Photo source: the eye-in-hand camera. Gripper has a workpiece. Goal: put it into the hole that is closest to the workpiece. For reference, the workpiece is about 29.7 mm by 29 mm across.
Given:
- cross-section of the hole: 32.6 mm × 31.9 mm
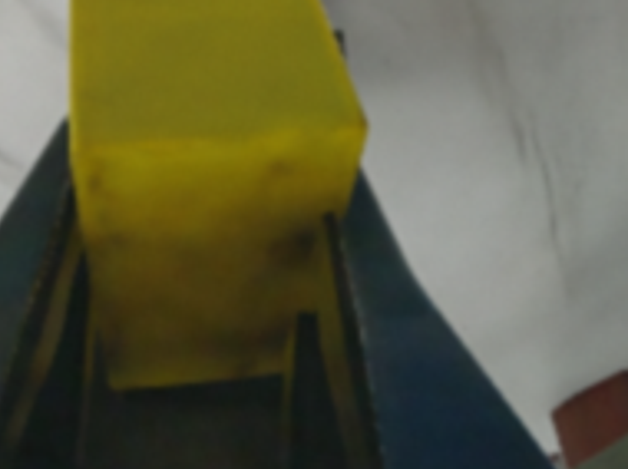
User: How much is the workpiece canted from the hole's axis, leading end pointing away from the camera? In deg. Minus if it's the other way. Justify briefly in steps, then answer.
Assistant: Leading end at (194, 304)
50 mm back along its center line: (203, 92)
If it were straight, that would be at (206, 135)
The difference has a component of 45.5 px further from the camera
At about 7.17 px/mm, that's 45.5 / 7.17 = 6.3 mm
Its tail end leans asin(6.3 / 50) = 7° that way, so its leading end points nearer to the camera
=> -7
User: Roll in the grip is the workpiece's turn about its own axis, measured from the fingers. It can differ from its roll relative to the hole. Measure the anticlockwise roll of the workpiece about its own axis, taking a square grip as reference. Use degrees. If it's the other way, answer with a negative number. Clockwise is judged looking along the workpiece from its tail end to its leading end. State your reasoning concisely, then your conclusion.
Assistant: Across its leading end, its midline runs from (103, 312) to (283, 295)
Square in the fingers, that would run from (104, 300) to (284, 307)
So it's rolled about 9° anticlockwise
=> 9
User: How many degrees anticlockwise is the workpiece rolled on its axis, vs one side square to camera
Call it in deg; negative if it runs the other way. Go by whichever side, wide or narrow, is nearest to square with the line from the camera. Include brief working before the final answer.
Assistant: Across its leading end, its midline runs from (103, 312) to (283, 295)
Square to the camera, that would run from (104, 300) to (284, 307)
So it's rolled about 9° anticlockwise
=> 9
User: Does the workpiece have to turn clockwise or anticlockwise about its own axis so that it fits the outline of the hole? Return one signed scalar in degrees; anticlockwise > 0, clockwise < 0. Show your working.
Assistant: Across its leading end, its midline runs from (103, 312) to (283, 295)
Matched to the hole, that would run from (104, 300) to (284, 306)
So it's rolled about 9° anticlockwise
=> -9
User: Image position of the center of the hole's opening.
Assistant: (219, 319)
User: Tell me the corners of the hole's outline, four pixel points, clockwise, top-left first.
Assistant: (131, 234), (309, 240), (315, 407), (116, 401)
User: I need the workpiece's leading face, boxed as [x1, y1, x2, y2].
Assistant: [100, 226, 299, 391]
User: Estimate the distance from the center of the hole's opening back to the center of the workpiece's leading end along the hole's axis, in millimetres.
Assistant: 6.9
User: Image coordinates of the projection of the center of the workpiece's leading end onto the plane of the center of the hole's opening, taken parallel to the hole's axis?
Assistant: (193, 319)
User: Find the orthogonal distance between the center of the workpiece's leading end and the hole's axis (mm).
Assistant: 4.4
